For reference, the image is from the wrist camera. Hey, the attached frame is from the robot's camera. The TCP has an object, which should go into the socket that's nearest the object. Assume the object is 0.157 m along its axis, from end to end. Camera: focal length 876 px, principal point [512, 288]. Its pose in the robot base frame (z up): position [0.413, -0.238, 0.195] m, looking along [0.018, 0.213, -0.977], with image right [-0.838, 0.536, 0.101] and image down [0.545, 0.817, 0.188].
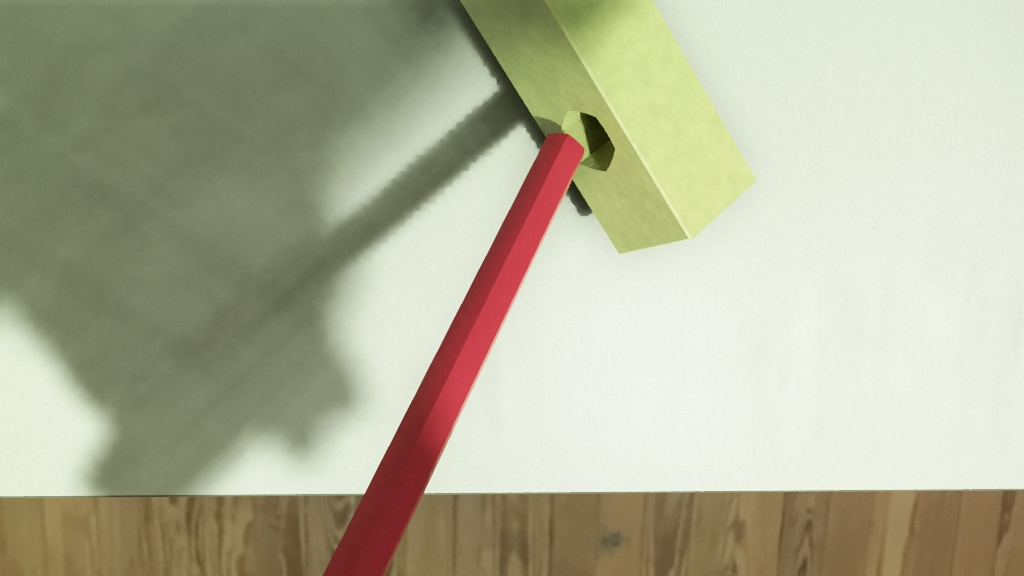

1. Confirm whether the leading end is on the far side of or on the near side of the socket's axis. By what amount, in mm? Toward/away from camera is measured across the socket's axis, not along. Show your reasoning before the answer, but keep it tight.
Leading end at [564, 148], socket at [587, 141]
Gap along the axis ≈ 3.1 mm
Pushed straight in, it lands at [575, 140]
Its miss has a component of 9.0 px to the far side
Scale that way ≈ 3.06 px/mm
Offset = 9.0 / 3.06 = 2.9 mm
Answer: 2.9 mm to the far side
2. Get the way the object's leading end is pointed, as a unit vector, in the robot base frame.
[-0.74, -0.34, -0.59]
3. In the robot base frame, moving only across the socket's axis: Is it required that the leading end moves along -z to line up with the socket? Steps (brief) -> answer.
Move toward the bottom of the picture ≈ 1.5 mm, along [-0.07, 0.99, 0.13]
Move to the far side ≈ -2.9 mm, along [0.46, 0.14, -0.88]
z: 1.5 × 0.13 + -2.9 × -0.88 = 2.7 mm
Answer: No
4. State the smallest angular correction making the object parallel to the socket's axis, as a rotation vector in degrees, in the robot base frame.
[9, 10, -18]
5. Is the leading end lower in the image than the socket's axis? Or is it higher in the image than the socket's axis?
Higher
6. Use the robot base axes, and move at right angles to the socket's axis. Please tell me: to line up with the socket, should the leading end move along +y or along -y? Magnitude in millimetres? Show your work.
Move toward the bottom of the picture ≈ 1.5 mm, along [-0.07, 0.99, 0.13]
Move to the far side ≈ -2.9 mm, along [0.46, 0.14, -0.88]
y: 1.5 × 0.99 + -2.9 × 0.14 = 1.1 mm
Answer: 1.1 mm +y
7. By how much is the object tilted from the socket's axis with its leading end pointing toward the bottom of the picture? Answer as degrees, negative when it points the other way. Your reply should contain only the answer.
-21
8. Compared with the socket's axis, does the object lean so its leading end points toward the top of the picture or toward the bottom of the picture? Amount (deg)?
21 degrees up
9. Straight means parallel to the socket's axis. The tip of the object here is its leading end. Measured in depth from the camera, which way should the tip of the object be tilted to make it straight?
Toward the camera
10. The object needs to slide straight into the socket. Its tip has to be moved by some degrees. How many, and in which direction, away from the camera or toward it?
8 degrees, toward the camera.
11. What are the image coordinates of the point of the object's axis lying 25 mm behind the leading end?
[515, 248]
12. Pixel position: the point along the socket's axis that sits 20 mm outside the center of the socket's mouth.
[513, 196]
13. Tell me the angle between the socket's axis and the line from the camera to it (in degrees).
54
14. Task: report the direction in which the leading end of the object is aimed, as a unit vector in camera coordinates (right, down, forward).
[0.38, -0.79, 0.49]
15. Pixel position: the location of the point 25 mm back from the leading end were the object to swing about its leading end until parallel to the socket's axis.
[470, 218]
